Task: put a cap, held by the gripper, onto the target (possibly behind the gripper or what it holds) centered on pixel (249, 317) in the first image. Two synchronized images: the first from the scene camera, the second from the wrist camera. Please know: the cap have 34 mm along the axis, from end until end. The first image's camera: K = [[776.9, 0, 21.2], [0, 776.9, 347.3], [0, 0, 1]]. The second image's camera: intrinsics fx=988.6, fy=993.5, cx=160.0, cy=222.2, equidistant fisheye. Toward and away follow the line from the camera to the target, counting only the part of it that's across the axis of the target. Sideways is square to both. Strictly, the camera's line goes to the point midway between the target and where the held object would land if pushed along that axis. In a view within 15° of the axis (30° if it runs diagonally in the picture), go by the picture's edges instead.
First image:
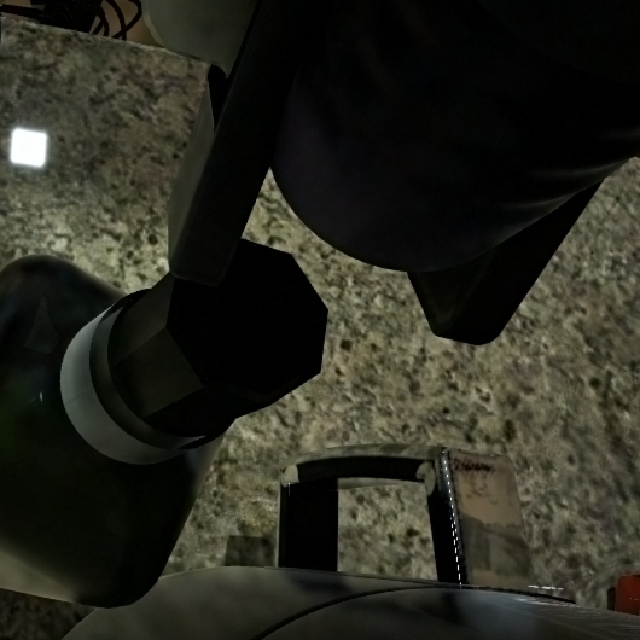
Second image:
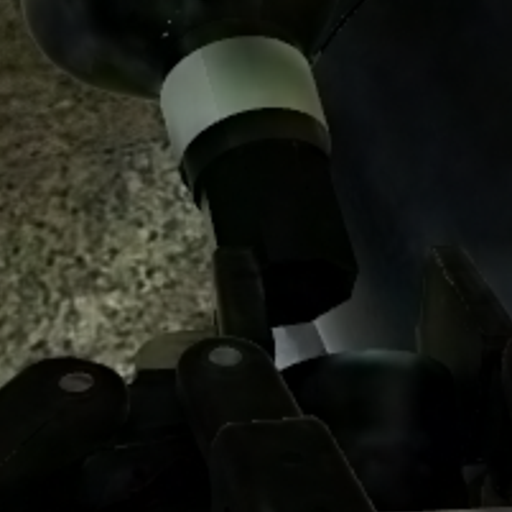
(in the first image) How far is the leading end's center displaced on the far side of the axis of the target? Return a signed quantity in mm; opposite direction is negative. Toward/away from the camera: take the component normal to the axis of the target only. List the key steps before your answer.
The first image: leading end at x=396, y=149, target at x=249, y=317
The second image: leading end at x=355, y=392, target at x=291, y=293
Let g be the gap along the axis, d the offset away from the first image's camera, and s the offset downward in the first image
s ≈ -6.9 mm
In the first image it looks 24.5 mm out along the axis: 0.53 g + 0.85 d + 0.05 s = 24.5
In the second image it looks 17.4 mm out along the axis: 0.87 g - 0.29 d + 0.39 s = 17.4
Solving: g = 27.2 mm, d = 12.3 mm
=> 12.3

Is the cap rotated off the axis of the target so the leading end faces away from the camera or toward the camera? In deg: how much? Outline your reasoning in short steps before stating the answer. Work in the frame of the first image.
If it were straight, the cap would be seen about 46° from end-on
It's seen about 40° from end-on
Its back end leans 46 - 40 = 6° toward the camera, so its leading end points away from the camera
=> 6 degrees away

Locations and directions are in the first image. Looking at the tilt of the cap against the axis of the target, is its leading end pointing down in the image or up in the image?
Down
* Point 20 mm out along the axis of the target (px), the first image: x=327, y=269
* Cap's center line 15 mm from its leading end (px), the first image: x=471, y=71
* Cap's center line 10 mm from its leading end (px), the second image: x=360, y=453
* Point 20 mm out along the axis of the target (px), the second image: x=316, y=393
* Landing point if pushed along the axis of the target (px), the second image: x=315, y=248
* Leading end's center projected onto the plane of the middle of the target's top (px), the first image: x=280, y=238
